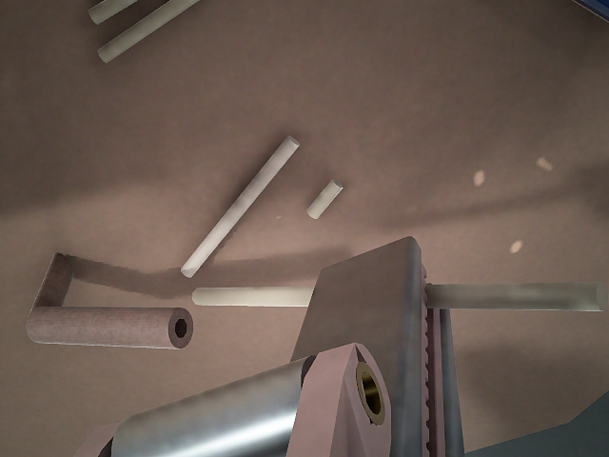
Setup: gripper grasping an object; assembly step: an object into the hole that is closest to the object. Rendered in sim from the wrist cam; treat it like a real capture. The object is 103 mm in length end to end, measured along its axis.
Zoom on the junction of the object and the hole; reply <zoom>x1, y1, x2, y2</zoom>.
<zoom>120, 220, 310, 410</zoom>
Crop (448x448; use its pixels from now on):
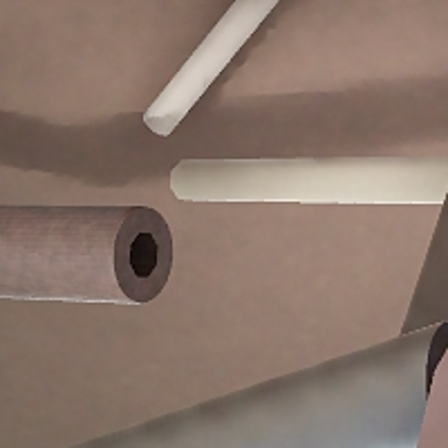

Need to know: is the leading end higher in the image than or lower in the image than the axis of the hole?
Higher

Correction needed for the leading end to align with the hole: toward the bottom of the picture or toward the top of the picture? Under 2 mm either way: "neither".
Down

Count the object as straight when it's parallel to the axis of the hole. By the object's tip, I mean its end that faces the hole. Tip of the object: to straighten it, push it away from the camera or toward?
Toward

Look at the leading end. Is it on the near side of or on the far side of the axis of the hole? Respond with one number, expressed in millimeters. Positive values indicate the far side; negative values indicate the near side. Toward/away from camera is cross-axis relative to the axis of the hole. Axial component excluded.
-6

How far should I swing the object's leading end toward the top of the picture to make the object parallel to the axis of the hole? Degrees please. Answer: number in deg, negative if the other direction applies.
-0.6

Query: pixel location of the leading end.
(186, 180)

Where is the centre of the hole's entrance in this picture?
(143, 254)

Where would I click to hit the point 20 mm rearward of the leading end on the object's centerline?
(303, 180)

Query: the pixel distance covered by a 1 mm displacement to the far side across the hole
5.5

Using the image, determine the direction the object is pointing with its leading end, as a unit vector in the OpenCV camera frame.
[-0.69, 0.07, 0.72]

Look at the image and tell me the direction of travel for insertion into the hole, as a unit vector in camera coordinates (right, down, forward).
[-0.88, 0.05, 0.47]

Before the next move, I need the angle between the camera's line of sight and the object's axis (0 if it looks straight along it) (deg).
35.4°

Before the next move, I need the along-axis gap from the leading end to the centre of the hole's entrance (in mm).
10 mm

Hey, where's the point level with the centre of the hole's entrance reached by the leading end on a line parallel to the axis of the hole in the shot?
(114, 180)

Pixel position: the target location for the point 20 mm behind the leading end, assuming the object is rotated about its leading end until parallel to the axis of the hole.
(343, 179)
